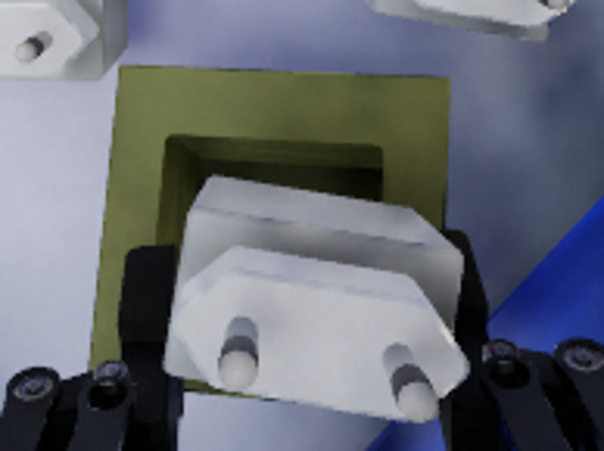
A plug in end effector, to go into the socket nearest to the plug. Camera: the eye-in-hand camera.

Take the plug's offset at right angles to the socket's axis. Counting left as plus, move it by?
7.3 mm

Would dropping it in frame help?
No

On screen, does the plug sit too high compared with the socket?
No

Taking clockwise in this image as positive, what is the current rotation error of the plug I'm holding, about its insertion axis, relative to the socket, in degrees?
+6.0°

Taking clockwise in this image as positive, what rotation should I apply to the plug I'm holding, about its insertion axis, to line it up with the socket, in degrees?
-6.0°

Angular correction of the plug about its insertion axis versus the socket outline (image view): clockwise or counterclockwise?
counterclockwise

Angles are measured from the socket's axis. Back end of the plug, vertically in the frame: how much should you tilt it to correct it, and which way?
12.4°, up

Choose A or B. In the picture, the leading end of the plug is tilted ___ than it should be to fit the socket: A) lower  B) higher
B

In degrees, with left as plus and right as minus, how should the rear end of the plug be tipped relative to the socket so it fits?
+7.9°

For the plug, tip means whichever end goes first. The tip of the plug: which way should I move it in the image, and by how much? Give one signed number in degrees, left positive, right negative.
-7.9°

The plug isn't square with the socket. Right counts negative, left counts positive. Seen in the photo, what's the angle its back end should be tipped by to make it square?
7.9°
